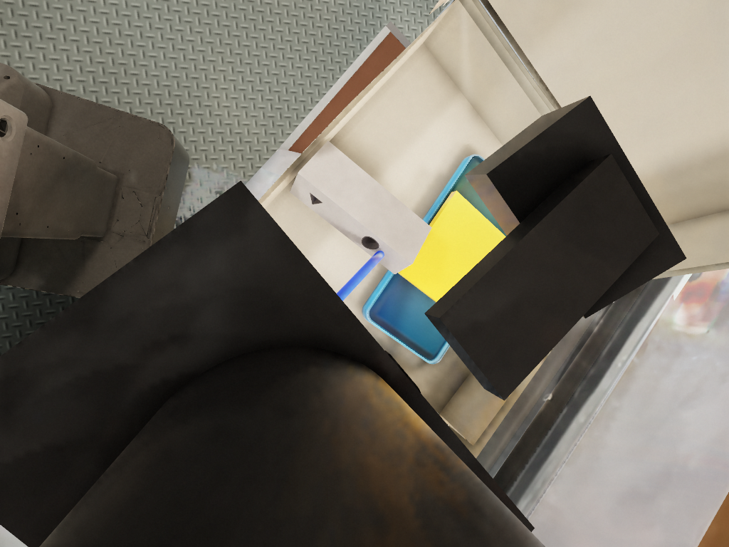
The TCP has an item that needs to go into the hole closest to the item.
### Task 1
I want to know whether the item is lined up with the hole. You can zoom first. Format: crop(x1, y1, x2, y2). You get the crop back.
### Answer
crop(340, 200, 440, 300)
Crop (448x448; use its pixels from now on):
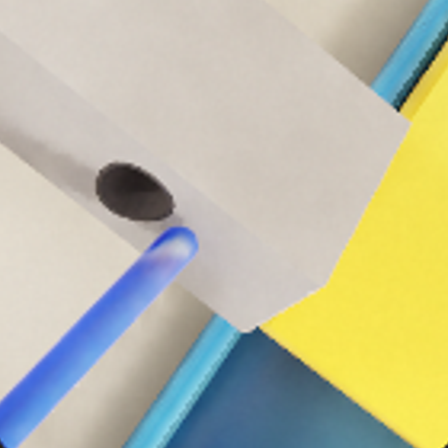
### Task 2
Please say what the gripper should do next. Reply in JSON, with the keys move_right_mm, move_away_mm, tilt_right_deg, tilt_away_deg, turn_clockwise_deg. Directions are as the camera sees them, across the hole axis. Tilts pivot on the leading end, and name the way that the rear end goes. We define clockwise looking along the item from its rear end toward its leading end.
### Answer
{"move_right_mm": -9.7, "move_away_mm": -1.3, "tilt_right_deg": 9, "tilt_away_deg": 9, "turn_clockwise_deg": 0}
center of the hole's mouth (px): (132, 195)
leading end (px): (184, 236)
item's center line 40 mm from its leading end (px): (28, 402)
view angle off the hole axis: 56 deg
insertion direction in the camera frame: [0.46, -0.74, 0.49]
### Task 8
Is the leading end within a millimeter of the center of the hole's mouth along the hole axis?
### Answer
yes
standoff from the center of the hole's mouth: 0 mm
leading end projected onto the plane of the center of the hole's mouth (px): (185, 234)
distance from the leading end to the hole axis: 10 mm
